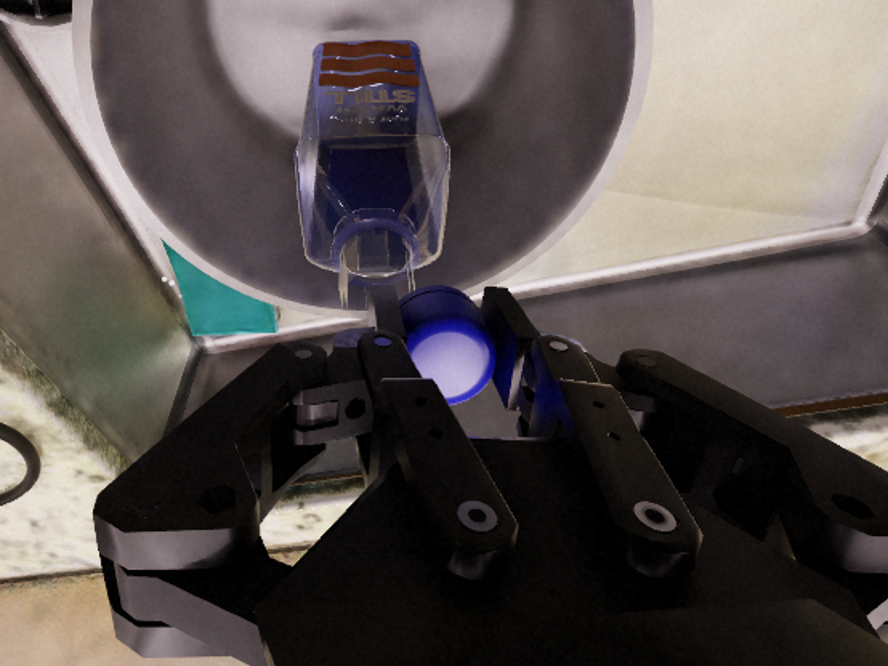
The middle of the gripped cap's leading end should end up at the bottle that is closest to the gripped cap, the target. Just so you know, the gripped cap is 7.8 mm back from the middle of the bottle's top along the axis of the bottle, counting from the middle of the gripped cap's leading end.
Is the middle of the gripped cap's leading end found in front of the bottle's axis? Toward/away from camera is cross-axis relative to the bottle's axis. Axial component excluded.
no
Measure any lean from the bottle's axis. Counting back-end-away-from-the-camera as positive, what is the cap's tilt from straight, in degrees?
-18 degrees
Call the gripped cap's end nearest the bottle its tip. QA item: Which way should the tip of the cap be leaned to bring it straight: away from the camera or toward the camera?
The tip should be leaned 18° toward the camera.
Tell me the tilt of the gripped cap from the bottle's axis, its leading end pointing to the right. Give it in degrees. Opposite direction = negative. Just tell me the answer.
-3
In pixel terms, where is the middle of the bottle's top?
[377, 295]
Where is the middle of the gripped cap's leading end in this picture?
[434, 329]
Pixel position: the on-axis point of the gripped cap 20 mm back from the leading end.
[444, 361]
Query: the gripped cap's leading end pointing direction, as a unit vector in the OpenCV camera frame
[-0.03, -0.37, 0.93]
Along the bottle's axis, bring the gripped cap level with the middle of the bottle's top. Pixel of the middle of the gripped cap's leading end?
[431, 313]
